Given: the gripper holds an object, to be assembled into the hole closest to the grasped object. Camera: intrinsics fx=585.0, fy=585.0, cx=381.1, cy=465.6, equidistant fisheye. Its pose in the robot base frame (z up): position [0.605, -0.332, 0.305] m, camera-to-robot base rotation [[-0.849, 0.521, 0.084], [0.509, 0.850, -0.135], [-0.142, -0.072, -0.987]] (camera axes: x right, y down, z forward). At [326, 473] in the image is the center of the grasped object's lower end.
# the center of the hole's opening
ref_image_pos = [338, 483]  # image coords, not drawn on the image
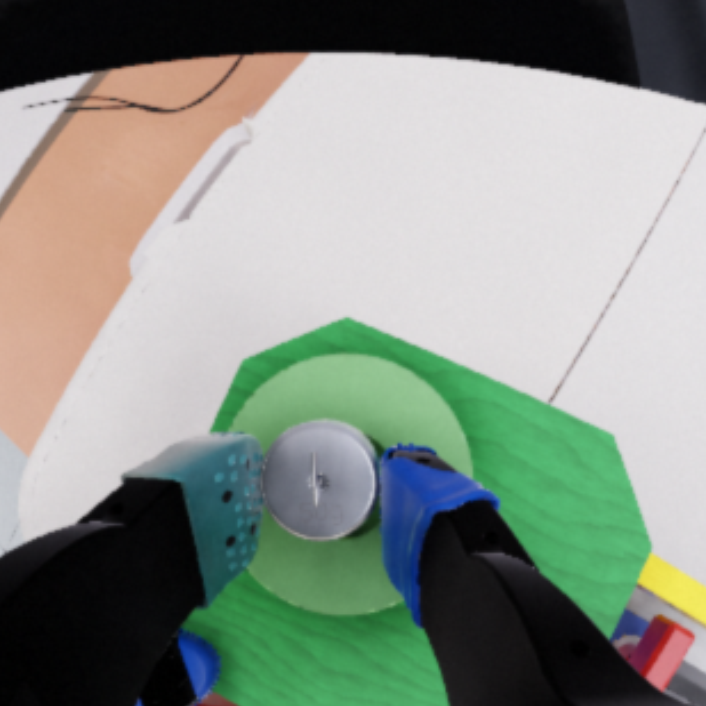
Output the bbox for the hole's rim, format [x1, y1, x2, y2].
[284, 426, 395, 540]
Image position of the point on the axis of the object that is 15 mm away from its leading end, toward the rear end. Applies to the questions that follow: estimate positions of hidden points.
[318, 482]
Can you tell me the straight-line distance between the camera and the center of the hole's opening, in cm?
14.8 cm
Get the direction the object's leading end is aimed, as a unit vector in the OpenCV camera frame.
[0.01, -0.11, 0.99]
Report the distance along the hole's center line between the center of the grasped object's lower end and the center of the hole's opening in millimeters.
Unclear when looking along the axis: roughly 10 to 26 mm. A look from the side would settle it.
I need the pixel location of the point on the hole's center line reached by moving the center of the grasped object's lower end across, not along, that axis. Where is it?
[322, 479]
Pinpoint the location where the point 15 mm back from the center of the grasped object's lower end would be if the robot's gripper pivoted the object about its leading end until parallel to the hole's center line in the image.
[308, 469]
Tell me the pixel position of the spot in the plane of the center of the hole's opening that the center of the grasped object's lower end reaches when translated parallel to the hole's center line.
[341, 477]
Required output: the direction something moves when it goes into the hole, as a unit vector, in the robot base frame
[0.00, 0.00, -1.00]
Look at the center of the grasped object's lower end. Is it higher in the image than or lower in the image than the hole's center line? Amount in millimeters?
higher, 1 mm
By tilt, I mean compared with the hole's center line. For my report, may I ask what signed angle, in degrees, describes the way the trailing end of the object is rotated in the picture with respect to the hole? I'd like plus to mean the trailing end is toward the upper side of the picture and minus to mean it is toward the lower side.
-10°
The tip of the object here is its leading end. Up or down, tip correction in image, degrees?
Down 10°
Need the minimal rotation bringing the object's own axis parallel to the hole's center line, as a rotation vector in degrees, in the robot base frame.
[13, 1, 0]
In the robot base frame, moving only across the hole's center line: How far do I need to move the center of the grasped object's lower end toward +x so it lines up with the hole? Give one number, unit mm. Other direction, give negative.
1
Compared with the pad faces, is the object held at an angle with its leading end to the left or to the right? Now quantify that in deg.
right, 1 degree
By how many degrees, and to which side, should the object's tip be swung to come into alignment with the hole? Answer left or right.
7 degrees, right
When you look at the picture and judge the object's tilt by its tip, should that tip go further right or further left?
The tip should go further right.
